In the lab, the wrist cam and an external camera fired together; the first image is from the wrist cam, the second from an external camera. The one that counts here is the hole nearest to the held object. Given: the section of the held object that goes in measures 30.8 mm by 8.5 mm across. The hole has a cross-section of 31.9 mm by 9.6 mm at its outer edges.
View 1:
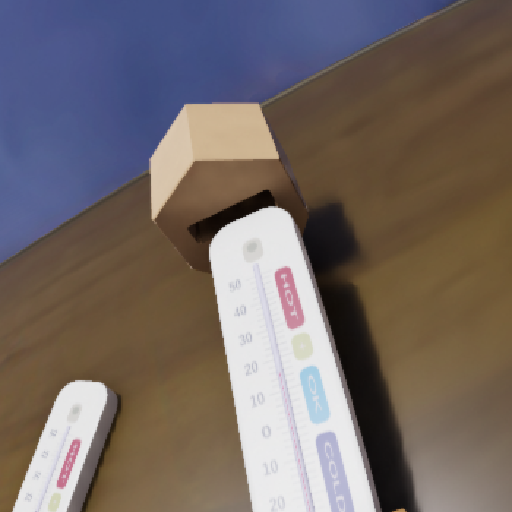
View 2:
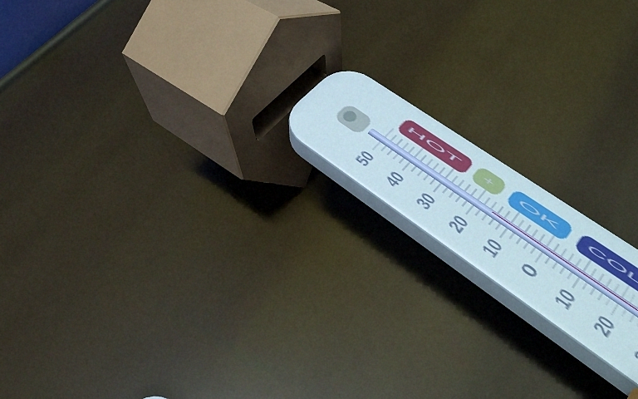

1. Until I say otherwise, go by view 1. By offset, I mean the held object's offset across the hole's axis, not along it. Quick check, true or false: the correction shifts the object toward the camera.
True

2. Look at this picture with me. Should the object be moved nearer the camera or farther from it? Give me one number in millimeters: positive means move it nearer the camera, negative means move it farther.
+2 mm

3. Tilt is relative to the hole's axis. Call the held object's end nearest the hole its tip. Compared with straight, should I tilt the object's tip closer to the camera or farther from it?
Farther from the camera.

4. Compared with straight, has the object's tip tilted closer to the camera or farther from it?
Closer to the camera.

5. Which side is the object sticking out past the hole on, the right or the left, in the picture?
right

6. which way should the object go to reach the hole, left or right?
left
